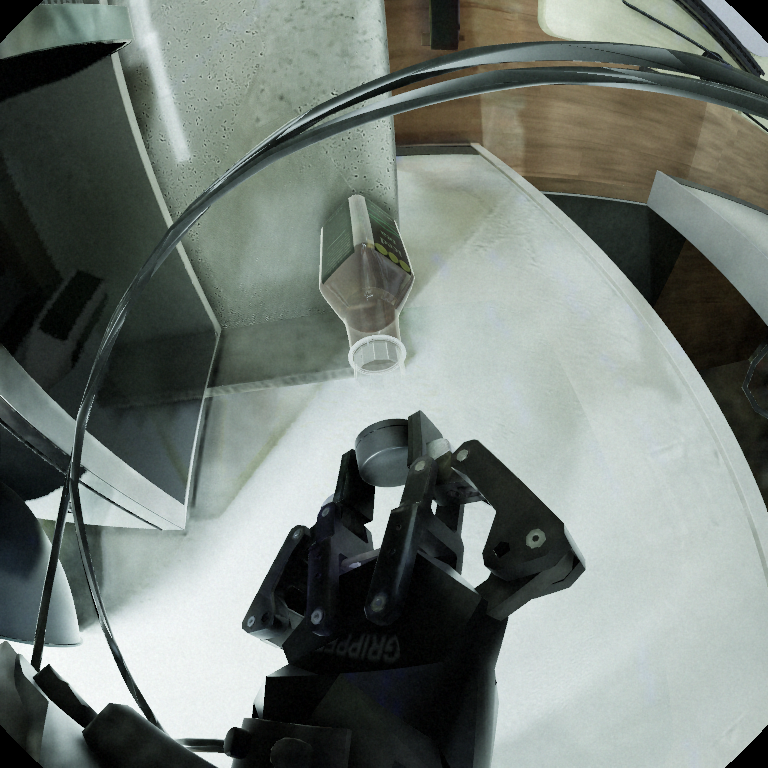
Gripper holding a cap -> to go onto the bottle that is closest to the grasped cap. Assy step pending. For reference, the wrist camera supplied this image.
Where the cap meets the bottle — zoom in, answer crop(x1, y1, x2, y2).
crop(300, 290, 510, 500)
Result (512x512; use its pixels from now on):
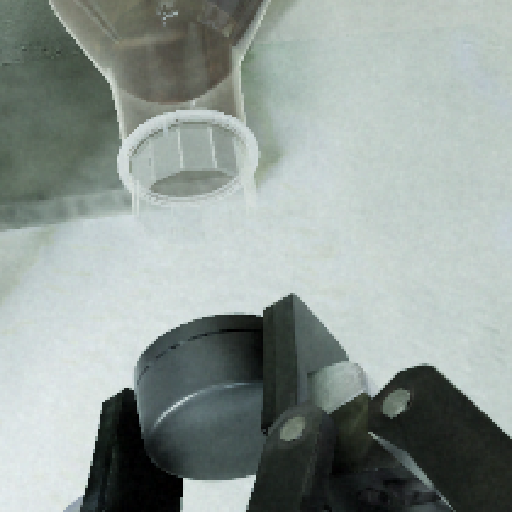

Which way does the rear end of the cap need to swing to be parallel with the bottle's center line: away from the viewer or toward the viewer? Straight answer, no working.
Away

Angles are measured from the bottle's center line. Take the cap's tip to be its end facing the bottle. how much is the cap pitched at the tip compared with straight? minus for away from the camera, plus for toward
-6°

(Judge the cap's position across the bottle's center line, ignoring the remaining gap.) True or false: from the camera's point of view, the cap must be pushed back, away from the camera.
True

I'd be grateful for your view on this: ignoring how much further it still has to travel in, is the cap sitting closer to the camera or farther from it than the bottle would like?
closer
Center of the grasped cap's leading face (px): (218, 368)
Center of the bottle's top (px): (195, 207)
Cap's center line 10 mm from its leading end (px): (227, 406)
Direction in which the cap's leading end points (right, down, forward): [-0.17, -0.71, 0.69]
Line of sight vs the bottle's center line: 51°
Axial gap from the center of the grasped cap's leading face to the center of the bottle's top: 55 mm
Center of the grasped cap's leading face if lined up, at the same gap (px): (220, 391)
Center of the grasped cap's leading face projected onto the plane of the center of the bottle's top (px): (192, 180)
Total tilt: 7°
